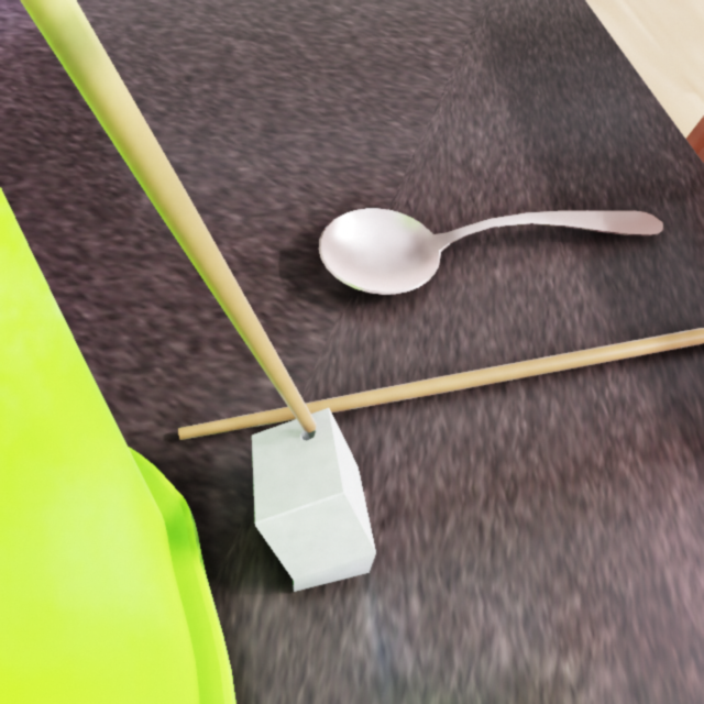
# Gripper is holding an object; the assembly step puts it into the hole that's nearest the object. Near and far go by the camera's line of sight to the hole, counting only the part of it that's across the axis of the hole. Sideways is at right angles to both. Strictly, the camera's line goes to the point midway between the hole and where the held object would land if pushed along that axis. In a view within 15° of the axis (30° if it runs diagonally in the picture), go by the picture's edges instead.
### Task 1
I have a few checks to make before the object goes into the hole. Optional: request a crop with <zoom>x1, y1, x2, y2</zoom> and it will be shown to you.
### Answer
<zoom>260, 350, 380, 470</zoom>
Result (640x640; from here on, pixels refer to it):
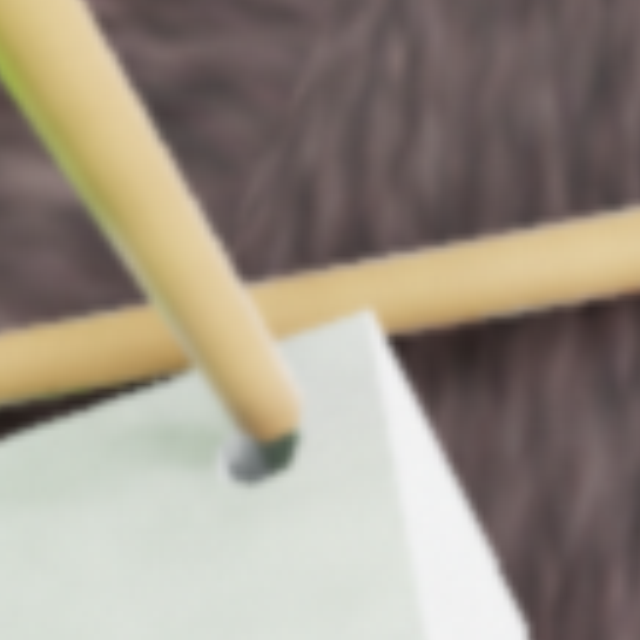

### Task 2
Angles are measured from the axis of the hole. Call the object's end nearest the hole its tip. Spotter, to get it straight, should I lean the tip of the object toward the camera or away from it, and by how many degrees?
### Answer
Toward the camera, 19.3°

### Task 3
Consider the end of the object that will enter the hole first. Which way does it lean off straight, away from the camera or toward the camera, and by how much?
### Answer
Away from the camera, 19.3°

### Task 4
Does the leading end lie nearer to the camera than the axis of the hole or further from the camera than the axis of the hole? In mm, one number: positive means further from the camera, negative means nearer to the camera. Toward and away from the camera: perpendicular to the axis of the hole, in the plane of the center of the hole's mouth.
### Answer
0.9
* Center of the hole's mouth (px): (257, 450)
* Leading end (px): (268, 408)
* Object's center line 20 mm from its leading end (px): (176, 257)
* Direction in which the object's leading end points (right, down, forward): [0.21, 0.51, 0.83]
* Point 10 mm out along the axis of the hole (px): (197, 338)
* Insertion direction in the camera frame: [0.32, 0.73, 0.60]
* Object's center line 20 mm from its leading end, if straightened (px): (144, 175)
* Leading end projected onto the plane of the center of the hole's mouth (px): (278, 427)
